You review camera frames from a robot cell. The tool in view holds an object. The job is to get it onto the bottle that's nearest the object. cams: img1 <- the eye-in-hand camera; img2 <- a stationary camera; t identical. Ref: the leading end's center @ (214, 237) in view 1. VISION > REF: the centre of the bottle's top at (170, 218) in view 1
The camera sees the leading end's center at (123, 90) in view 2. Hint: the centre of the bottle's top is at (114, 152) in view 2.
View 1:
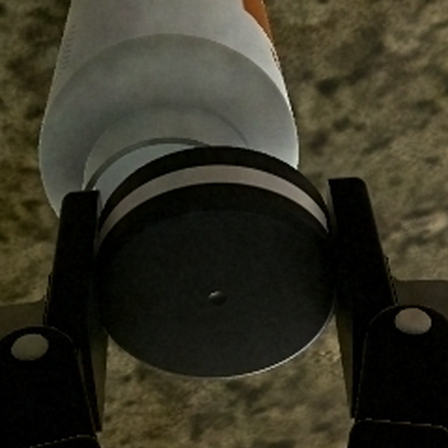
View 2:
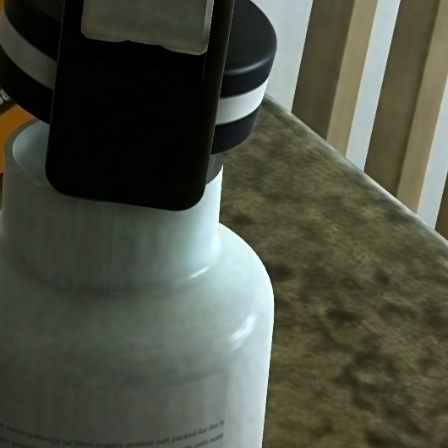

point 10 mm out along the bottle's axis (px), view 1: (170, 248)
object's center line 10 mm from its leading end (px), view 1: (216, 279)
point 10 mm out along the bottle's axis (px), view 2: (117, 89)
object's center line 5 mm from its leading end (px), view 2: (131, 60)
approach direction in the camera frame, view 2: [-0.10, 0.89, 0.44]
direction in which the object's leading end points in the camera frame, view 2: [-0.28, 0.86, 0.43]
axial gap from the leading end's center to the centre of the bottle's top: 7 mm
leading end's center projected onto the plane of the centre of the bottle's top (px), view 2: (120, 131)
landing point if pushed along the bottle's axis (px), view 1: (212, 218)
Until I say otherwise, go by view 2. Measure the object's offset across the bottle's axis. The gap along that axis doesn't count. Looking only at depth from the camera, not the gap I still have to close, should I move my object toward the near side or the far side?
Toward the near side.
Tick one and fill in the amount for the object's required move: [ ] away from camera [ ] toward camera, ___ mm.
Toward camera, 7 mm
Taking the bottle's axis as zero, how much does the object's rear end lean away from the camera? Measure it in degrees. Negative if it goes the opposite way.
-1
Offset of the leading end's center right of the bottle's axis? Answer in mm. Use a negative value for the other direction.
1
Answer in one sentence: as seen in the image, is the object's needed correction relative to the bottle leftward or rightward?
Its needed correction is leftward.
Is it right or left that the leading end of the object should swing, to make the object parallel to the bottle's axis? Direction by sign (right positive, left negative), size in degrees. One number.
11
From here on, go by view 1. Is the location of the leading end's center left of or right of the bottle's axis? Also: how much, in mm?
right, 7 mm
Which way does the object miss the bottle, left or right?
right
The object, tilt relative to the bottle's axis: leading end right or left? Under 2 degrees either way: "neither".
neither
